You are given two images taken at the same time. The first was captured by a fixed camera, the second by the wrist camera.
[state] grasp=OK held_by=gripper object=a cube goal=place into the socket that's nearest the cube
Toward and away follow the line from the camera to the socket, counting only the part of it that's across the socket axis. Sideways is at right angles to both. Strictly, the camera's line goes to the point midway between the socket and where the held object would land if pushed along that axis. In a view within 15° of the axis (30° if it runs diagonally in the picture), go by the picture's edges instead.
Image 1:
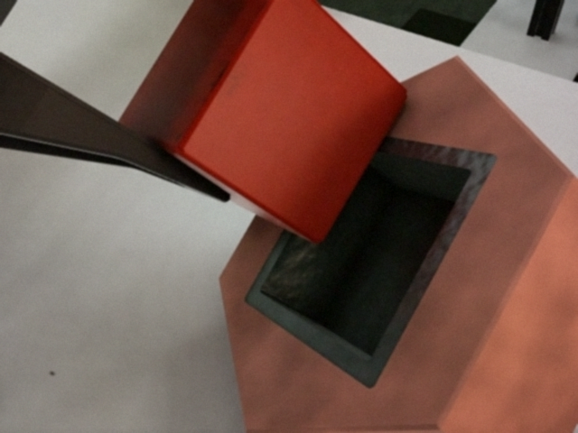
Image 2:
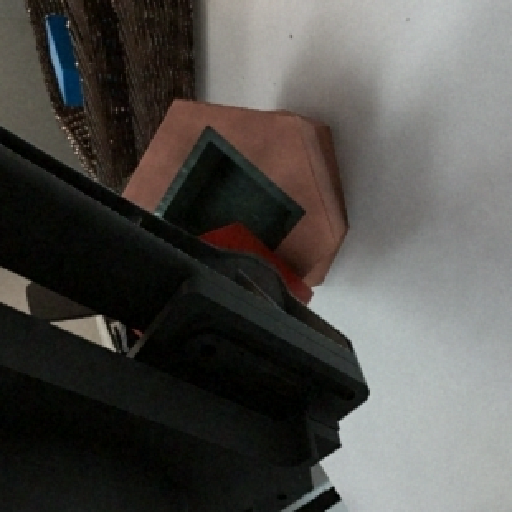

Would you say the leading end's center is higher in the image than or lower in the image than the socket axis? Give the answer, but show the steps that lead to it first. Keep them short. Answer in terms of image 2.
Leading end at (246, 291), socket at (220, 218)
Gap along the axis ≈ 1.3 mm
Pushed straight in, it lands at (247, 290)
Its miss has a component of 75.6 px down in the image
Scale that way ≈ 2.01 px/mm
Offset = 75.6 / 2.01 = 37.6 mm
Final answer: lower
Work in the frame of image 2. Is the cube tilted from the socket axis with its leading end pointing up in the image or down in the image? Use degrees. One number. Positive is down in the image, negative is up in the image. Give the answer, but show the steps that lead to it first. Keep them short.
Leading end at (246, 291)
10 mm back along its center line: (239, 297)
If it were straight, that would be at (239, 297)
The difference has a component of 0.0 px up in the image
At about 2.05 px/mm, that's 0.0 / 2.05 = 0.0 mm
Its tail end leans asin(0.0 / 10) = 0° that way
Final answer: 0
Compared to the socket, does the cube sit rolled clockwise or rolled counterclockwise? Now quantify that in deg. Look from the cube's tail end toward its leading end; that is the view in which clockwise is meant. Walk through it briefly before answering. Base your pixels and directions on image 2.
Across its leading end, its midline runs from (210, 257) to (282, 325)
Matched to the socket, that would run from (209, 258) to (283, 324)
So it's rolled about 1° clockwise
Final answer: 1° clockwise
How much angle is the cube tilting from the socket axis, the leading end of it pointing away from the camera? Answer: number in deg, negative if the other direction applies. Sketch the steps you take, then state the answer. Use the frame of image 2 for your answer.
If it were straight, the cube would be seen about 26° from end-on
It's seen about 27° from end-on
Its tail end leans 27 - 26 = 1° away from the camera, so its leading end points toward the camera
Final answer: -1
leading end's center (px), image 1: (316, 155)
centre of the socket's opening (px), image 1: (353, 237)
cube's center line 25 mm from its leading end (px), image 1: (258, 110)
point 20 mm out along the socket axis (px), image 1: (301, 202)
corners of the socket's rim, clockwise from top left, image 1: (342, 144), (473, 170), (368, 362), (258, 291)
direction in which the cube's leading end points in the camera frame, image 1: [0.69, 0.46, 0.56]
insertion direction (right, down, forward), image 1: [0.69, 0.45, 0.56]
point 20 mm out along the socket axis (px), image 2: (202, 223)
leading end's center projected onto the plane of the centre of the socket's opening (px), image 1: (319, 157)
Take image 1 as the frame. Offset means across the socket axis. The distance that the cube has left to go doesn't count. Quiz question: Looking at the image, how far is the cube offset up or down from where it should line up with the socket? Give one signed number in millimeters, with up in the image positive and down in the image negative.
+12.9 mm
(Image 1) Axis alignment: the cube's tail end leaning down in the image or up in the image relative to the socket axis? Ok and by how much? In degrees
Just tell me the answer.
0°
